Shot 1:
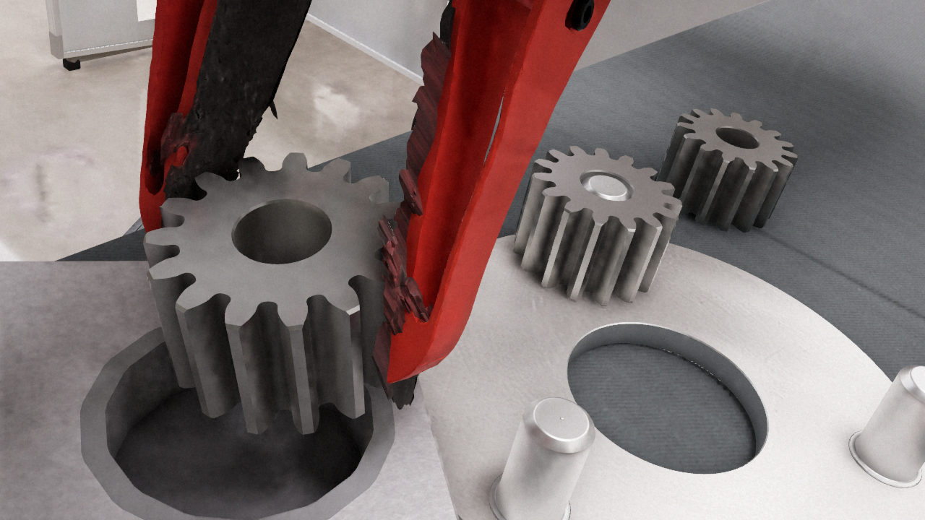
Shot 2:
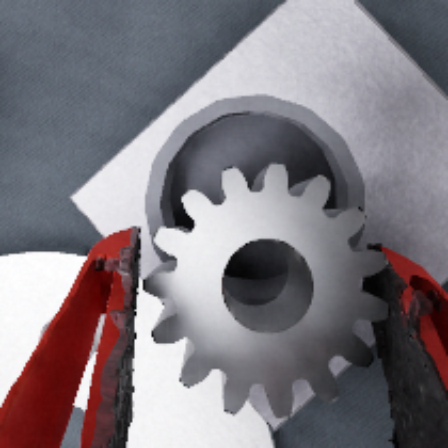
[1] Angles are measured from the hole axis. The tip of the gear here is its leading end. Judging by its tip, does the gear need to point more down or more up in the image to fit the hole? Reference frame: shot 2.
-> up
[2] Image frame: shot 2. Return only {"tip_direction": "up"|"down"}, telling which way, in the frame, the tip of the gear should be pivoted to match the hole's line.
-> {"tip_direction": "up"}
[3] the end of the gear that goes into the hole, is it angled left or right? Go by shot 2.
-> left
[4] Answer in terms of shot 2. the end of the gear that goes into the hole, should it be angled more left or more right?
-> right
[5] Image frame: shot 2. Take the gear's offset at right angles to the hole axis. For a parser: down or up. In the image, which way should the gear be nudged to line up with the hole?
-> up
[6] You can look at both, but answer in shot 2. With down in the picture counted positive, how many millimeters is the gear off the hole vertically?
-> 13.4 mm
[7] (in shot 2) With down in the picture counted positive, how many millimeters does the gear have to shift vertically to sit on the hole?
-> -13.4 mm
